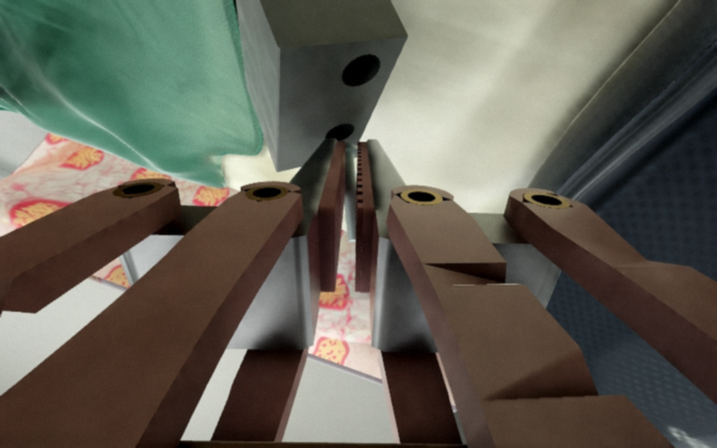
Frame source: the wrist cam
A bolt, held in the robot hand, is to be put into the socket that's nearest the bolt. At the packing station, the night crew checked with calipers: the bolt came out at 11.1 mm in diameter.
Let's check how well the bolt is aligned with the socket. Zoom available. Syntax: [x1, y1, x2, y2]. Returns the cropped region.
[300, 100, 470, 270]
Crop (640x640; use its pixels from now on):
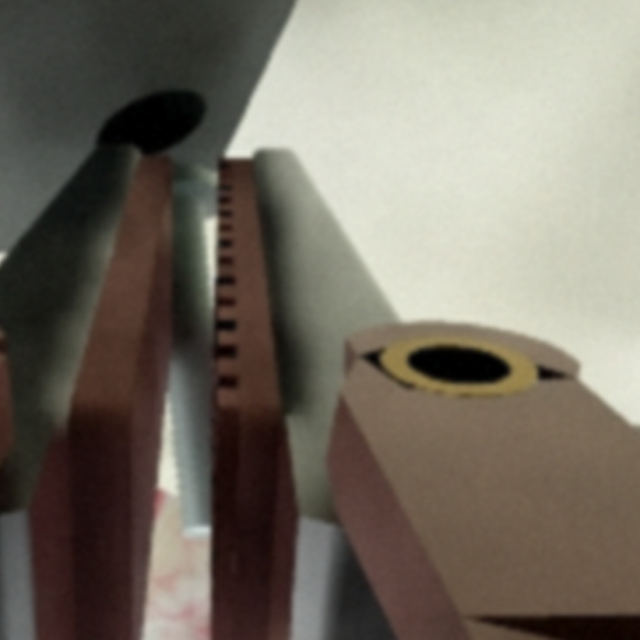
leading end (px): (170, 175)
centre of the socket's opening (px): (151, 126)
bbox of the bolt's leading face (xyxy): [122, 151, 218, 196]
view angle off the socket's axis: 62°
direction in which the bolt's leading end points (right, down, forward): [-0.12, -0.97, 0.20]
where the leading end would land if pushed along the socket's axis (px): (155, 137)
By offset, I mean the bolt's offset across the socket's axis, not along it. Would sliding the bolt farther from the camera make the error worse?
Yes
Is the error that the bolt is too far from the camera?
Yes
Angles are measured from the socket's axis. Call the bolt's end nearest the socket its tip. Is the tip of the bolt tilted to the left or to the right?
The tip is tilted to the right.
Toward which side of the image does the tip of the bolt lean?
Right
